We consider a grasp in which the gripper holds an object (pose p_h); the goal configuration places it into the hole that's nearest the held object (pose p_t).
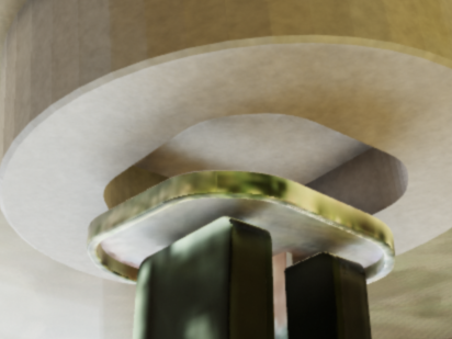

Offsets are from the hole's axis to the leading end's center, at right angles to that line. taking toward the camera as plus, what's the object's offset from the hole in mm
+4.3 mm

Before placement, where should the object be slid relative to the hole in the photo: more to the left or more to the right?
It should be slid more to the right.

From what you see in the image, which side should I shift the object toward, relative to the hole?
The right

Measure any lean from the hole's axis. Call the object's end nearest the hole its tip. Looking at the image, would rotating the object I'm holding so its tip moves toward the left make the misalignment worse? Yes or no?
No

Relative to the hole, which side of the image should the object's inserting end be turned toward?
Left
